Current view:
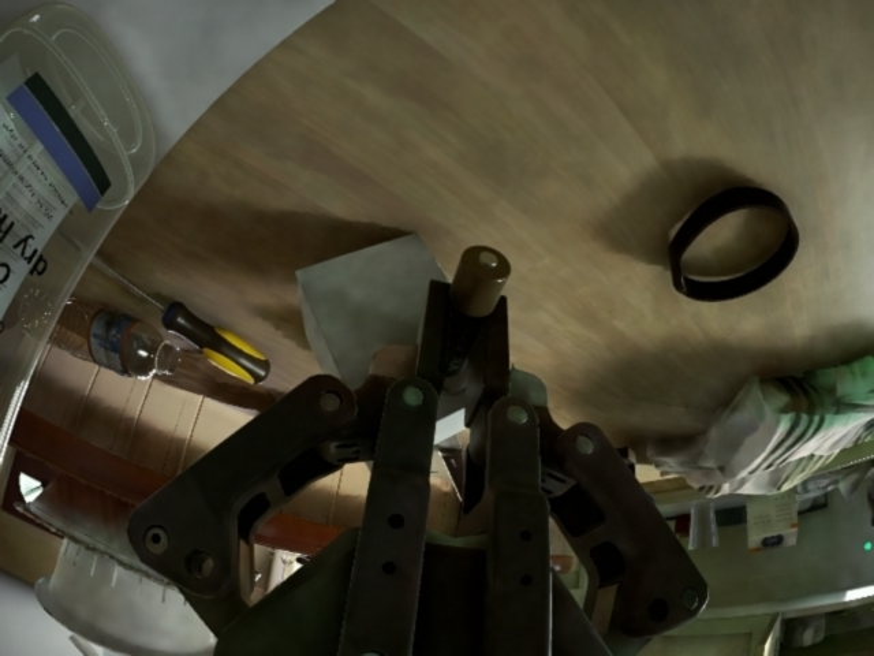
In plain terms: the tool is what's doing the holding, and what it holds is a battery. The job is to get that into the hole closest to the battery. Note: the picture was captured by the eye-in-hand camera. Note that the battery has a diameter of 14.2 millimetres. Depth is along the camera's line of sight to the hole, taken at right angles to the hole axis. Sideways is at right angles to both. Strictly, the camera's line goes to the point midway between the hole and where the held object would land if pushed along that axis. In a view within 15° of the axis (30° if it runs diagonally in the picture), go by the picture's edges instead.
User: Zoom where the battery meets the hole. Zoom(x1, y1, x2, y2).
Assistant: zoom(370, 250, 540, 420)
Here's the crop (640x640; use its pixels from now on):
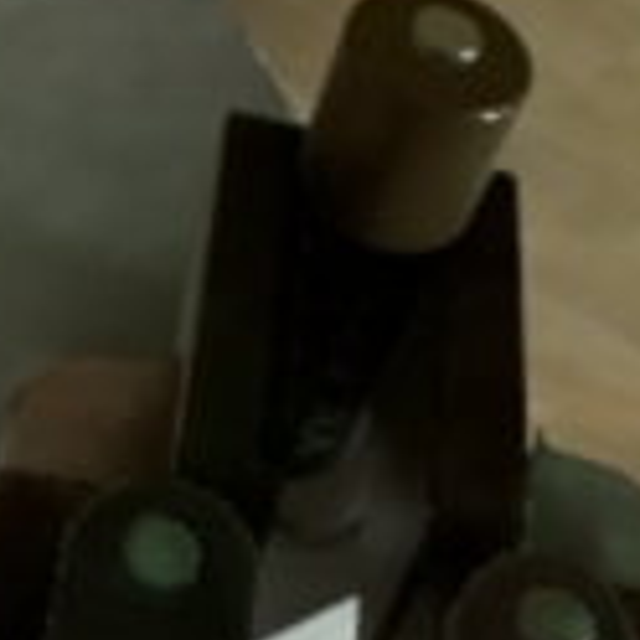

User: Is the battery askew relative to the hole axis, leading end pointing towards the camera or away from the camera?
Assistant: Towards

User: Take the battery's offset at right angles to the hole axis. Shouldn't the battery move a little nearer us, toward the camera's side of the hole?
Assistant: Yes

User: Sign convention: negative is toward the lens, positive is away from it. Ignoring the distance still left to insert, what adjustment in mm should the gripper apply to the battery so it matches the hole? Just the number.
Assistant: -2

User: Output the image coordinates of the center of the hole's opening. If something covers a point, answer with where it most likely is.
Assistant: (300, 457)

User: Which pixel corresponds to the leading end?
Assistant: (283, 422)

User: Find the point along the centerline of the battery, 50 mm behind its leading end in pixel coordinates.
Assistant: (447, 33)

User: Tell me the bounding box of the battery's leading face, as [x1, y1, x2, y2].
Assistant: [210, 361, 355, 486]

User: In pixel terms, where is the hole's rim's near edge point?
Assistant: (264, 525)

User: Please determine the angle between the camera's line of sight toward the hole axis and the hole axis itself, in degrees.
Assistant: 26°

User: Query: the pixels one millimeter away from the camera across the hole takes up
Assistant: 9.4

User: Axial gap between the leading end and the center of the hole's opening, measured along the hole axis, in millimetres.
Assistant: 1 mm

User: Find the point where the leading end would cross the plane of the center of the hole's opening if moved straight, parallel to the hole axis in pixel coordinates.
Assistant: (280, 428)

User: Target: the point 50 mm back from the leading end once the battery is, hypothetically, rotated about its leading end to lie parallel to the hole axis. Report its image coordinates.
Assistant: (435, 115)
